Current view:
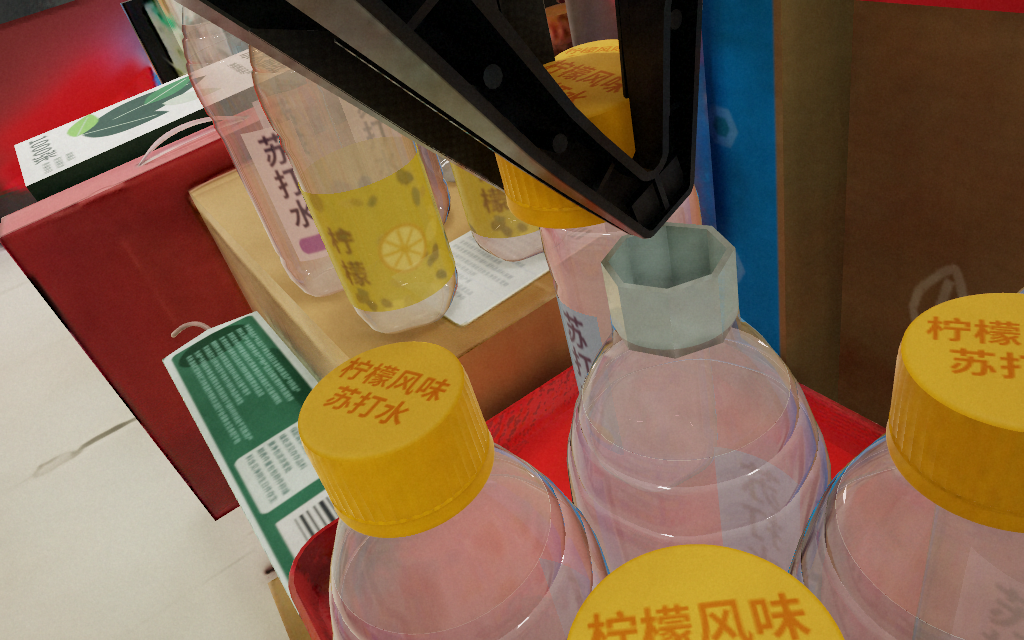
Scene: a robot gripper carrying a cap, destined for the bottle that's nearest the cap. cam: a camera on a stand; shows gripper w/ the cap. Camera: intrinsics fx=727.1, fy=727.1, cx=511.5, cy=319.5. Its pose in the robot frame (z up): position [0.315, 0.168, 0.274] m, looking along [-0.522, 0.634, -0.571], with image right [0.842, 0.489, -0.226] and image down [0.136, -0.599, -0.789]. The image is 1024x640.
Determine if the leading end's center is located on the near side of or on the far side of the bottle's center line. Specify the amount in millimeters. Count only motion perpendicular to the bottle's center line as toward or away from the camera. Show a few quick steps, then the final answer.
Leading end at [589, 182], bottle at [666, 255]
Gap along the axis ≈ 18.4 mm
Pushed straight on, it lands at [604, 265]
Its miss has a component of 0.6 px to the far side
Scale that way ≈ 2.71 px/mm
Offset = 0.6 / 2.71 = 0.2 mm
So: 0.2 mm to the far side
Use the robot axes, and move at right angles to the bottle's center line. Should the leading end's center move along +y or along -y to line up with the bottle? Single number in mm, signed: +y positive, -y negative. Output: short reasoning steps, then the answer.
Move right ≈ 12.3 mm, along [0.89, 0.45, 0.00]
Move to the far side ≈ -0.2 mm, along [-0.45, 0.89, 0.00]
y: 12.3 × 0.45 + -0.2 × 0.89 = 5.4 mm
So: 5.4
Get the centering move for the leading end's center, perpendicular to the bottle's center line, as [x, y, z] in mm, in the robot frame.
[11.0, 5.4, 0.0]
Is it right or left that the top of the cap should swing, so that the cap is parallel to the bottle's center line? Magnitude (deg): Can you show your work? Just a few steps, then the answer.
Leading end at [589, 182]
10 mm back along its center line: [578, 132]
If it were straight, that would be at [579, 131]
The difference has a component of 1.5 px left
At about 5.69 px/mm, that's 1.5 / 5.69 = 0.3 mm
Its top leans asin(0.3 / 10) = 2° that way, so its leading end points right
So: 2° right
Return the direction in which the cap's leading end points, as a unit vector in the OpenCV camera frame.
[0.25, 0.77, 0.59]
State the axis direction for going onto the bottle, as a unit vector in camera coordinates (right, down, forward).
[0.23, 0.79, 0.57]
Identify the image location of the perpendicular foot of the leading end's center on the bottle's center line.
[656, 170]
